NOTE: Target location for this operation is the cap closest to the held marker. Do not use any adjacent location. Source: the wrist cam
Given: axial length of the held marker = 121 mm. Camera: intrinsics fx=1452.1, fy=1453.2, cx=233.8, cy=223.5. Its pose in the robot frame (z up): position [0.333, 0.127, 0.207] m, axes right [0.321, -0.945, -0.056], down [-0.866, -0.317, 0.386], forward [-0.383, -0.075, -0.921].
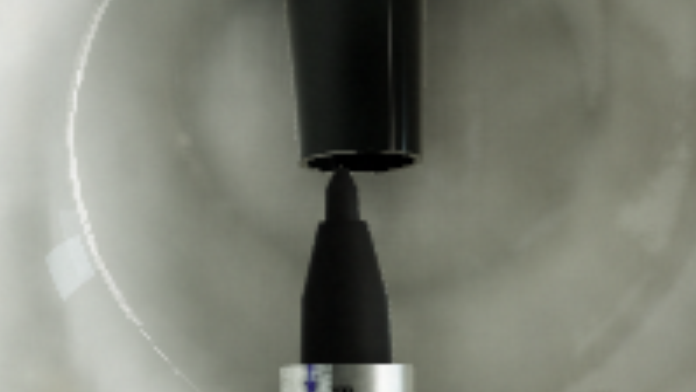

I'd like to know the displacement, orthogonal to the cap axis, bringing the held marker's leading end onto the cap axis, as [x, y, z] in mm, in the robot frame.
[-2.2, -3.5, -5.5]
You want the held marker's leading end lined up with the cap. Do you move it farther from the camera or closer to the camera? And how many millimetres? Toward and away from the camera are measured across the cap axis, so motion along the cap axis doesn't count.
Can't tell exactly from this view: somewhere between 1.0 mm farther and 11.0 mm farther. I'd look again from closer, or from another side.
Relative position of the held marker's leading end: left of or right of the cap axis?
left
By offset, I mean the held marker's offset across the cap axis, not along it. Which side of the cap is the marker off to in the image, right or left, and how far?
Left, 2.3 mm
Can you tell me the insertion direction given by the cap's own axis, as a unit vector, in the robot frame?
[0.79, 0.32, -0.52]
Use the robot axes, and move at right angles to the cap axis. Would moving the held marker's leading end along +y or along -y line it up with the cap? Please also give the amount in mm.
-y, 3.5 mm
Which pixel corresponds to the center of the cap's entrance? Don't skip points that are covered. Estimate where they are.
(360, 162)
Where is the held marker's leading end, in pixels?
(341, 166)
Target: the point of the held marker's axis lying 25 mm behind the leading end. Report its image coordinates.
(347, 377)
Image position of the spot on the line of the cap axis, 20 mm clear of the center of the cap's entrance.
(365, 323)
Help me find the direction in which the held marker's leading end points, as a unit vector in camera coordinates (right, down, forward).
[-0.02, -0.99, 0.14]
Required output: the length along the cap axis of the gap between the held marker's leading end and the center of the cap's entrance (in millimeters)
1.7 mm
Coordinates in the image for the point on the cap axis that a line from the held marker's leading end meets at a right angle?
(361, 175)
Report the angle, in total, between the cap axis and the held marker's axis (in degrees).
0°
